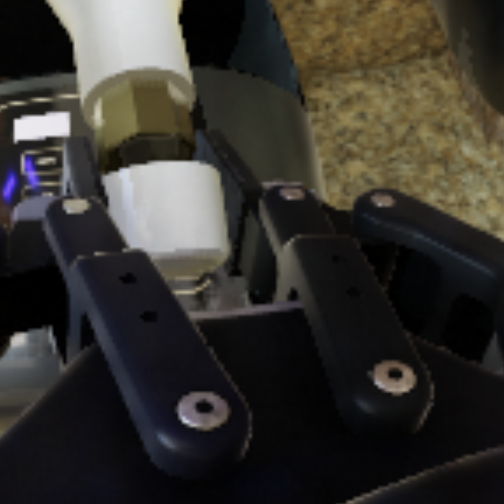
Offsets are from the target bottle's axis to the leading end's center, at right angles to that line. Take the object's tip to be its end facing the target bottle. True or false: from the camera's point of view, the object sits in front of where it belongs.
True
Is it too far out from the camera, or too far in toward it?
Too far in toward the camera, 7.3 mm.
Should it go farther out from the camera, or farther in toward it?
Farther out from the camera, 7.3 mm.
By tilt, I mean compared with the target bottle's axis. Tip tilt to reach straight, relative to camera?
11° away from the camera.
